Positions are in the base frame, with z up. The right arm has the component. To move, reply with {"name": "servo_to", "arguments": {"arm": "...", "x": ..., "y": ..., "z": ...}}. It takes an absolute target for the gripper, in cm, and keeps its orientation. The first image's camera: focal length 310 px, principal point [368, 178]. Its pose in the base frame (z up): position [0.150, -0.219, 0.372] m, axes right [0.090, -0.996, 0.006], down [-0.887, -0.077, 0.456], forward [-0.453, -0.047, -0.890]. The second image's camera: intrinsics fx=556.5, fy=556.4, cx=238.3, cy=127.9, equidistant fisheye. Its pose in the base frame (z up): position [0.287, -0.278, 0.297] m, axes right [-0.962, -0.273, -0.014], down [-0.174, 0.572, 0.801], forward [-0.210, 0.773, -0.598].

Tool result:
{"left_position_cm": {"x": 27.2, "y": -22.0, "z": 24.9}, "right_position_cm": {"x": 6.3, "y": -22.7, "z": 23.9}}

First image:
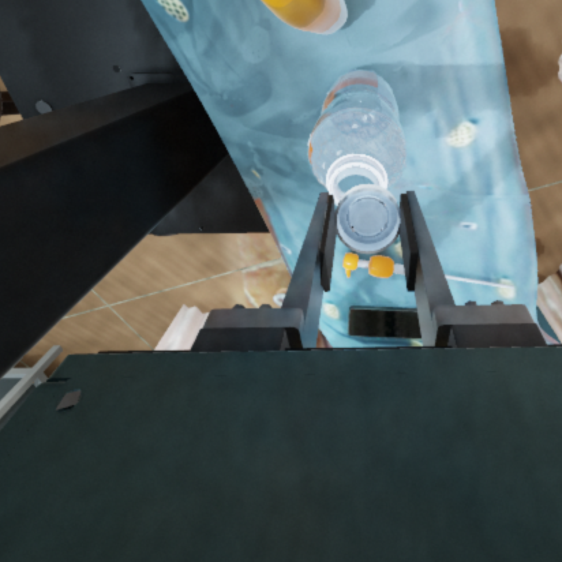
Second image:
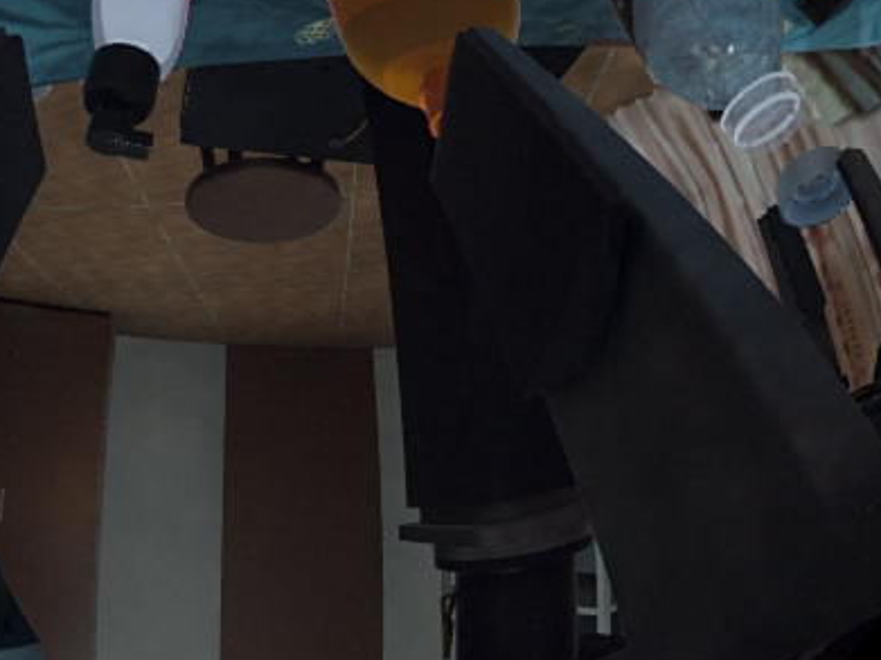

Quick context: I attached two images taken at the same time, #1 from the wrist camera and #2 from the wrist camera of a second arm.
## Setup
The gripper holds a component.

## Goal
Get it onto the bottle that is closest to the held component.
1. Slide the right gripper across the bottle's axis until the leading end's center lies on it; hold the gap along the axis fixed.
{"name": "servo_to", "arguments": {"arm": "right", "x": 6.2, "y": -22.0, "z": 23.9}}
